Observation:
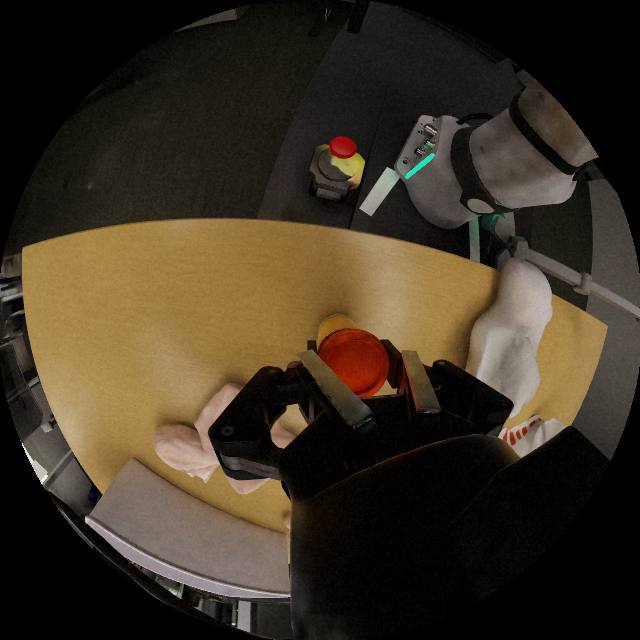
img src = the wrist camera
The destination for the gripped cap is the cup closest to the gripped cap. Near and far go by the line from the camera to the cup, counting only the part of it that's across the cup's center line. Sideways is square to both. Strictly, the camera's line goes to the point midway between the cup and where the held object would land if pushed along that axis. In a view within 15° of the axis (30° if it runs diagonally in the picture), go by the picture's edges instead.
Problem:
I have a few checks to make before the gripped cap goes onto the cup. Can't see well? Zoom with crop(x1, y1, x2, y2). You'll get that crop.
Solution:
crop(280, 280, 410, 410)
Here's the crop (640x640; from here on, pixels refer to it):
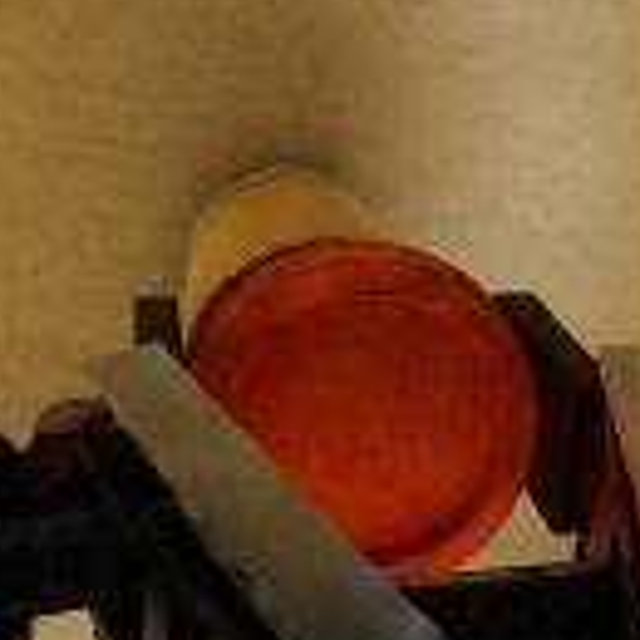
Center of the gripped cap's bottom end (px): (356, 421)
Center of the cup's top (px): (328, 370)
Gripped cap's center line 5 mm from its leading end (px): (365, 431)
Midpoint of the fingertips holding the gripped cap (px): (332, 346)
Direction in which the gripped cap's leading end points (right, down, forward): [-0.09, -0.08, 0.99]
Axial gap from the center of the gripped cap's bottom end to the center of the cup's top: 19 mm
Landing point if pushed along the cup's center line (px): (328, 368)
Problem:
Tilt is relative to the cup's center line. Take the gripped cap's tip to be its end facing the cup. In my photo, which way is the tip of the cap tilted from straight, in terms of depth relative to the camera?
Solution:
Away from the camera
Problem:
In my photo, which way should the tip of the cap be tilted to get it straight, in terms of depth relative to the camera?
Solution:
Toward the camera
